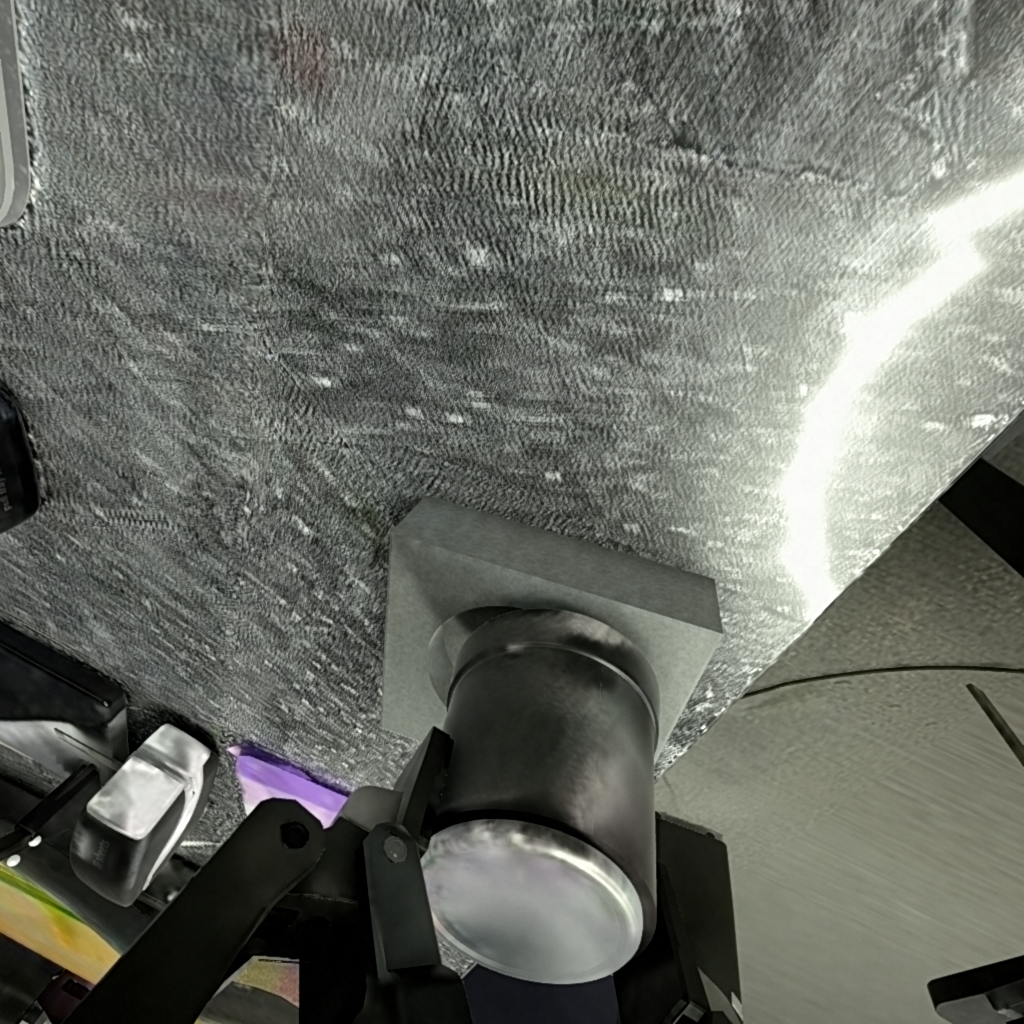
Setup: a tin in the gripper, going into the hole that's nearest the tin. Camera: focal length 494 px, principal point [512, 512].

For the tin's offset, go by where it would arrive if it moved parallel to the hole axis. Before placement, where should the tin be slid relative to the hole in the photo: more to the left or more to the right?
It should be slid more to the left.
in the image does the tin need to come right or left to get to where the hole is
left
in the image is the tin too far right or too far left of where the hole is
too far right
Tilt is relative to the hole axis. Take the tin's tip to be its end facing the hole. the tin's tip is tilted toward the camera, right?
no
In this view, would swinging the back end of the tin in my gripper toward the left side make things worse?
No
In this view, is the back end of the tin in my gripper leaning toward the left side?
No
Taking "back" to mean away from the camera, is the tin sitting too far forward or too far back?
too far forward
